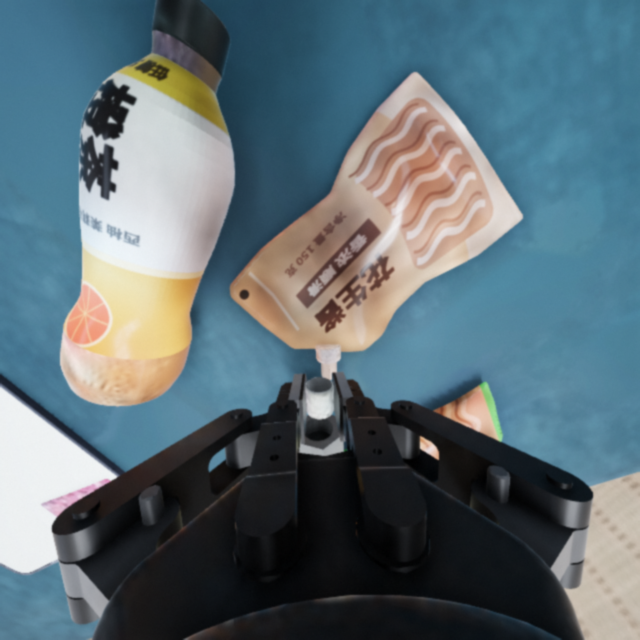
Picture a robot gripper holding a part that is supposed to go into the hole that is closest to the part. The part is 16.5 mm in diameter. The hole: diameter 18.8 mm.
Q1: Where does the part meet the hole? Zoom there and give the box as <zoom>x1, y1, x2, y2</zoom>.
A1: <zoom>270, 370, 370, 470</zoom>
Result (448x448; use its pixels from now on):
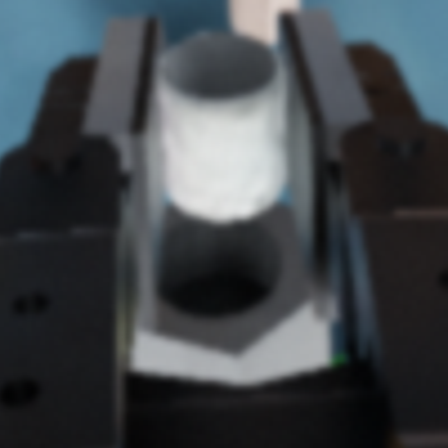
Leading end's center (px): (225, 181)
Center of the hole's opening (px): (215, 262)
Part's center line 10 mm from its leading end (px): (222, 122)
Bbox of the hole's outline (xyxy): [148, 214, 282, 317]
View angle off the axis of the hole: 45°
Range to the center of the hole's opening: 17.3 cm
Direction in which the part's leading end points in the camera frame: [0.03, 0.92, 0.40]
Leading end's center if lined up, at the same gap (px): (210, 175)
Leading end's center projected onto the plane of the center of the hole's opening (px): (230, 268)
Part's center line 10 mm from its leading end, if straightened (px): (221, 120)
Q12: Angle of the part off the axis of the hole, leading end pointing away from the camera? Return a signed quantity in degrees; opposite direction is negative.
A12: 2
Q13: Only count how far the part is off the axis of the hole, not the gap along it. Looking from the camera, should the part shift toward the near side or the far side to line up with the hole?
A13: Far side
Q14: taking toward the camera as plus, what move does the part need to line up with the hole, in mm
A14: -1.3 mm
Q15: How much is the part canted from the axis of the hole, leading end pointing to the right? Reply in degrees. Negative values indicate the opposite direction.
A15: -1
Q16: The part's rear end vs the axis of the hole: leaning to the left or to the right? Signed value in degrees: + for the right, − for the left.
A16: 1
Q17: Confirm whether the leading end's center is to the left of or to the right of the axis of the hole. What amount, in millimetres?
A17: 2.0 mm right
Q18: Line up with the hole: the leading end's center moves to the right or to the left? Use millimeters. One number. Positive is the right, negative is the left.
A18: -2.0
